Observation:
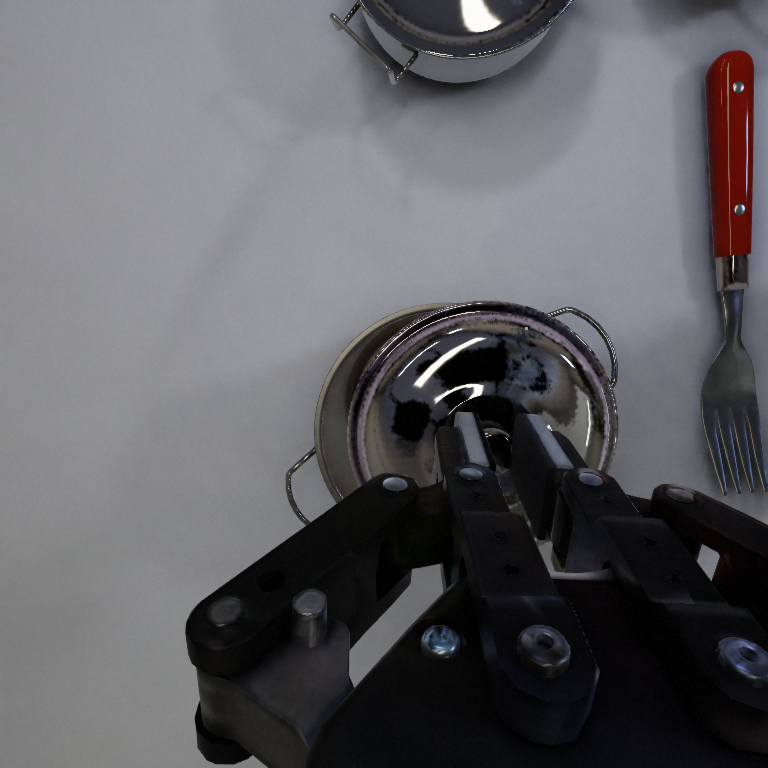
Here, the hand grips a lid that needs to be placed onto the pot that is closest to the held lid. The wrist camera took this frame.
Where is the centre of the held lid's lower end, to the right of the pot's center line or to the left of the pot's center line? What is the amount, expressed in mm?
right, 13.0 mm

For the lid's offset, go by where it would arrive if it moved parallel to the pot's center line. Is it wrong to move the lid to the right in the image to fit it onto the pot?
Yes

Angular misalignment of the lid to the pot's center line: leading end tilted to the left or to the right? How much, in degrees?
left, 2 degrees

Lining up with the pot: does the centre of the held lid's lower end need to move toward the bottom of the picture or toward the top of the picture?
down

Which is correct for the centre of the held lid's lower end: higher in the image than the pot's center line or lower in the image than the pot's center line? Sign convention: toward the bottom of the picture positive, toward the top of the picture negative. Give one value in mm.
-1.0

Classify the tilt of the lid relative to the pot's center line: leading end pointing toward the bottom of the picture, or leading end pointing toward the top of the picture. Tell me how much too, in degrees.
up, 4 degrees

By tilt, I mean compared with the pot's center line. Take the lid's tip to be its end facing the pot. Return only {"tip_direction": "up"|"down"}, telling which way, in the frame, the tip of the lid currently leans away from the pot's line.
{"tip_direction": "up"}

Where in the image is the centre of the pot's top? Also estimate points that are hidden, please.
(444, 435)

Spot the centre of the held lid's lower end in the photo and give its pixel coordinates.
(481, 436)

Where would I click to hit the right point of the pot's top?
(578, 436)

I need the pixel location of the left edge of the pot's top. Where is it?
(313, 433)

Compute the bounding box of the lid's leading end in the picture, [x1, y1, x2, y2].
[347, 300, 617, 559]

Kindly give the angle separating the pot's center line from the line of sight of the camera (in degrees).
13 degrees

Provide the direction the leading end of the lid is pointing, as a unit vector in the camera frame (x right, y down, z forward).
[0.01, -0.20, 0.98]

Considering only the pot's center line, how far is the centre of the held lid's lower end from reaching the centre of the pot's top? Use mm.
Unclear from nearly end-on: roughly 0 to 9 mm. A side view would help.

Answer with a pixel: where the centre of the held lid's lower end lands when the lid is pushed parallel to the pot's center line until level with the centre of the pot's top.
(479, 433)
